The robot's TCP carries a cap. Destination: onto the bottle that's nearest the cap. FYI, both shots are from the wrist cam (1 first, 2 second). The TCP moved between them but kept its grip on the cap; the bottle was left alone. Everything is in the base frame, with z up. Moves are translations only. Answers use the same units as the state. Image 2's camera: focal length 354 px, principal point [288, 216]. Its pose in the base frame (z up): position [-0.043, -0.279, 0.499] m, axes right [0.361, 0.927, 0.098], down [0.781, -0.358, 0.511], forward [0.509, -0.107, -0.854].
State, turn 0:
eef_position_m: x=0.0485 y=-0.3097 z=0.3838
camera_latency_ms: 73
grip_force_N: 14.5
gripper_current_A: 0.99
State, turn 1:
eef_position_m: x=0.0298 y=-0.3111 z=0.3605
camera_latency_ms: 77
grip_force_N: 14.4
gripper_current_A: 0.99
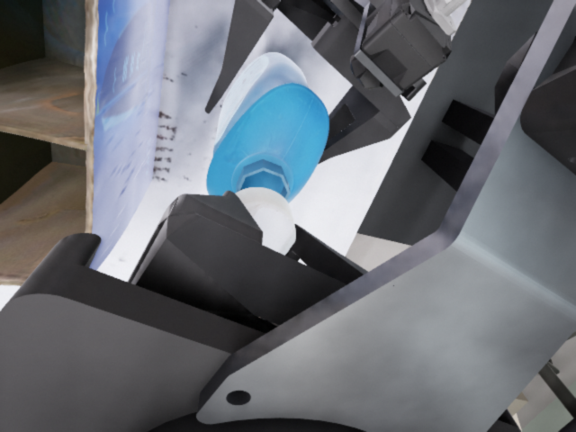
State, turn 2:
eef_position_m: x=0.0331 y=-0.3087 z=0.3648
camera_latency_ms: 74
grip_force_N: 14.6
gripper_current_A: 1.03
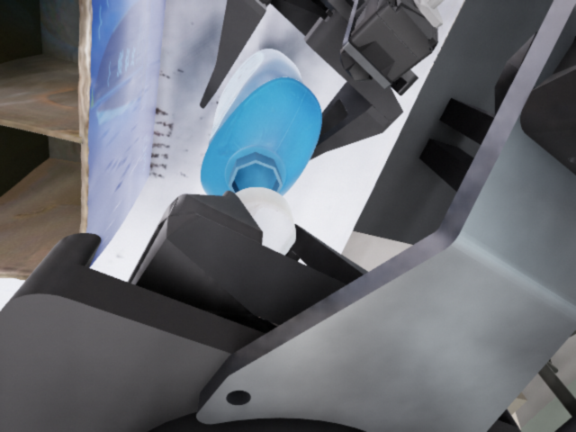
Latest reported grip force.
14.6 N

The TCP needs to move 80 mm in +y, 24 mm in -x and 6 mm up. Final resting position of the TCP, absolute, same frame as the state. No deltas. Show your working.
Now at x=0.0331 y=-0.3087 z=0.3648
Move by x=-0.0240 y=0.0800 z=0.0060
x: 0.0331 - 0.0240 = 0.0091
y: -0.3087 + 0.0800 = -0.2287
z: 0.3648 + 0.0060 = 0.3708
So: x=0.0091 y=-0.2287 z=0.3708
